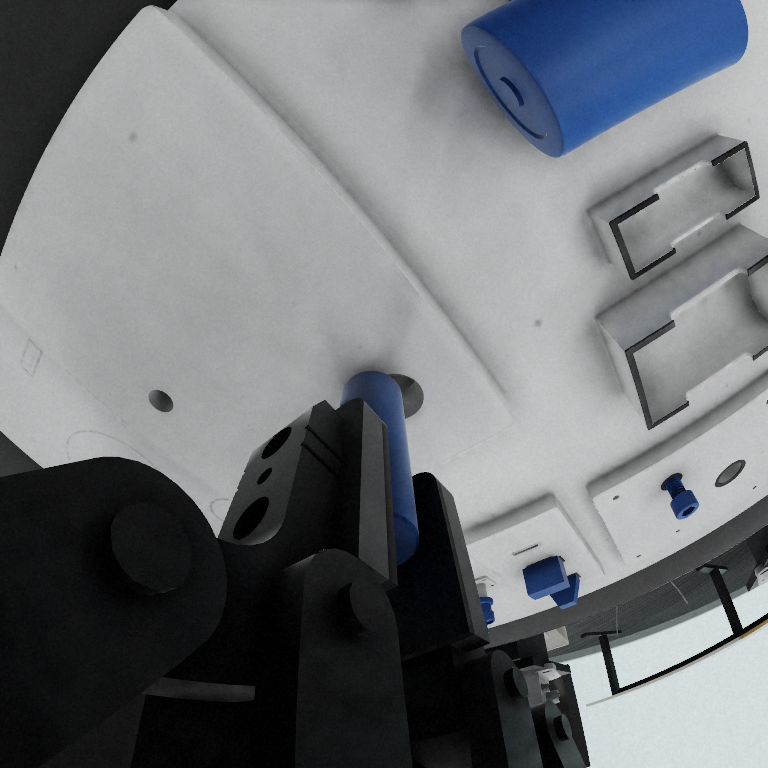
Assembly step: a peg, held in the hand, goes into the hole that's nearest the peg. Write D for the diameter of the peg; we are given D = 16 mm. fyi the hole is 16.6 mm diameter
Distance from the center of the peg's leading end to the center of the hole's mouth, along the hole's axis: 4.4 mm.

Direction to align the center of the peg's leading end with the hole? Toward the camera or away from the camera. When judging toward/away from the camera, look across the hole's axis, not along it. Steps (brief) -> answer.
Leading end at [371, 397], hole at [393, 398]
Gap along the axis ≈ 4.4 mm
Pushed straight in, it lands at [372, 387]
Its miss has a component of 11.6 px toward the camera
Scale that way ≈ 2.83 px/mm
Offset = 11.6 / 2.83 = 4.1 mm
Final answer: away

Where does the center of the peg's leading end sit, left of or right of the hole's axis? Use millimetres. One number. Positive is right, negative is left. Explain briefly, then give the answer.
Leading end at [371, 397], hole at [393, 398]
Gap along the axis ≈ 4.4 mm
Pushed straight in, it lands at [372, 387]
Its miss has a component of 21.4 px left
Scale that way ≈ 3.62 px/mm
Offset = 21.4 / 3.62 = 5.9 mm
Final answer: -5.9

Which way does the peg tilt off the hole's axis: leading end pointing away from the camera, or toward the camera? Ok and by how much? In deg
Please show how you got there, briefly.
Leading end at [371, 397]
10 mm back along its center line: [371, 417]
If it were straight, that would be at [370, 423]
The difference has a component of 5.6 px toward the camera
At about 3.03 px/mm, that's 5.6 / 3.03 = 1.8 mm
Its tail end leans asin(1.8 / 10) = 10° that way, so its leading end points away from the camera
Final answer: away, 10°

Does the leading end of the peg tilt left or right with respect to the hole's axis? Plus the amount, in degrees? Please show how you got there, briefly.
Leading end at [371, 397]
10 mm back along its center line: [371, 417]
If it were straight, that would be at [370, 423]
The difference has a component of 0.7 px right
At about 4.11 px/mm, that's 0.7 / 4.11 = 0.2 mm
Its tail end leans asin(0.2 / 10) = 1° that way, so its leading end points left
Final answer: left, 1°

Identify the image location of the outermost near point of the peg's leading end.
[371, 369]

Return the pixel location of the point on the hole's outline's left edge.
[363, 398]

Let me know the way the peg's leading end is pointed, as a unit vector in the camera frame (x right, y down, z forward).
[-0.02, -0.45, 0.89]
